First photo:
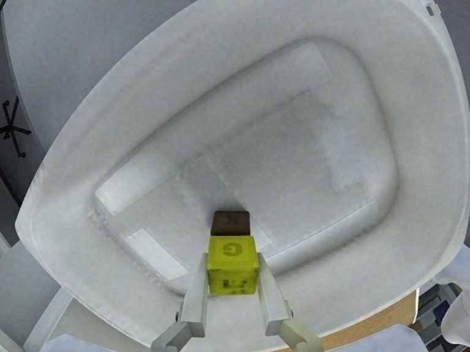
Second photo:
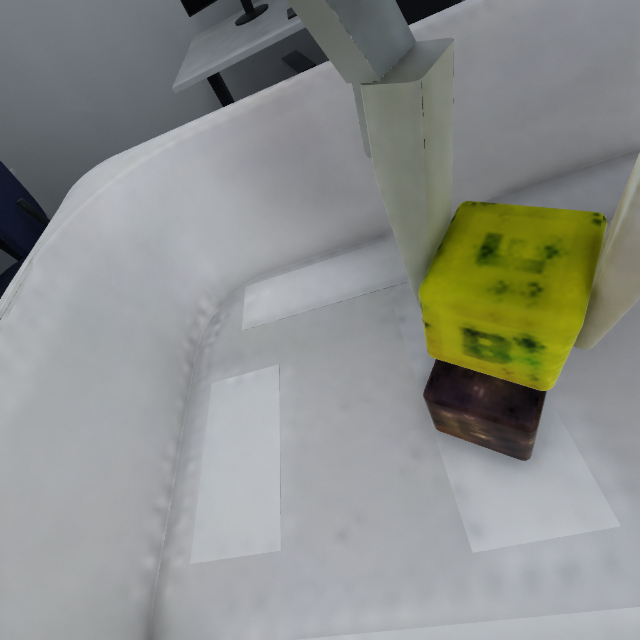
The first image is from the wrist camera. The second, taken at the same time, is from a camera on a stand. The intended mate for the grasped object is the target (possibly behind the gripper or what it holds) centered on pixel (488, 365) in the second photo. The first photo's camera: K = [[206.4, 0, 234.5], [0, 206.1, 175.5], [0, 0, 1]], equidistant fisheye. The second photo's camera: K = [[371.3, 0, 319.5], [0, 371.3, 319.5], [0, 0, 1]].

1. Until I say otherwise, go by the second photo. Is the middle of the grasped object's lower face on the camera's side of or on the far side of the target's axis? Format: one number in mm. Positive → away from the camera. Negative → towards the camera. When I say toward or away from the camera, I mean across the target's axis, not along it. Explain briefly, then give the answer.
The second photo: leading end at (499, 328), target at (488, 365)
The first photo: leading end at (231, 250), target at (230, 246)
Let g be the gap along the axis, d the offset away from the second photo's camera, and s the offset to the right in the second photo
s ≈ 3.7 mm
In the second photo it looks 11.9 mm out along the axis: 0.46 g + 0.89 d - 0.02 s = 11.9
In the first photo it looks 3.1 mm out along the axis: 0.69 g - 0.68 d - 0.24 s = 3.1
Solving: g = 12.6 mm, d = 6.9 mm
Final answer: 6.9
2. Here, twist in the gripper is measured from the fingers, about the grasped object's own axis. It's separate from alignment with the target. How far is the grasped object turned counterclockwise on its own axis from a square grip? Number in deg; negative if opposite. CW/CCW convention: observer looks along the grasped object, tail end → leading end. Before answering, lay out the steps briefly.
Across its leading end, its midline runs from (444, 315) to (563, 344)
Square in the fingers, that would run from (444, 314) to (562, 344)
So it's rolled about 1° counterclockwise
Final answer: 1
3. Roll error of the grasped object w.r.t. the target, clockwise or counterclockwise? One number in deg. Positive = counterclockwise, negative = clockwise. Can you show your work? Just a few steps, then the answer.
Across its leading end, its midline runs from (444, 315) to (563, 344)
Matched to the target, that would run from (444, 316) to (563, 343)
So it's rolled about 1° clockwise
Final answer: -1
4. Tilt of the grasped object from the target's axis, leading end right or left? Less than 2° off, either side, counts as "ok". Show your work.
Leading end at (499, 328)
30 mm back along its center line: (508, 267)
If it were straight, that would be at (499, 267)
The difference has a component of 9.2 px right
At about 4.23 px/mm, that's 9.2 / 4.23 = 2.2 mm
Its tail end leans asin(2.2 / 30) = 4° that way, so its leading end points left
Final answer: Left
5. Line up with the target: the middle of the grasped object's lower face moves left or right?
Left
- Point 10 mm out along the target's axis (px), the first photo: (229, 254)
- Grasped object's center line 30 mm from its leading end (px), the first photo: (232, 276)
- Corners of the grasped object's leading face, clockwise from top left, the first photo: (209, 234), (253, 234), (250, 263), (212, 264)
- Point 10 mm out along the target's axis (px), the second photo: (487, 351)
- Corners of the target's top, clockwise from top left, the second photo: (452, 315), (557, 334), (534, 430), (421, 395)
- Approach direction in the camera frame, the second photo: [0.36, 0.56, 0.75]
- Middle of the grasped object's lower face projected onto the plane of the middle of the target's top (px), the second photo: (499, 348)
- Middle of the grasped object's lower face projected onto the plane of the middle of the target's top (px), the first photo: (232, 240)
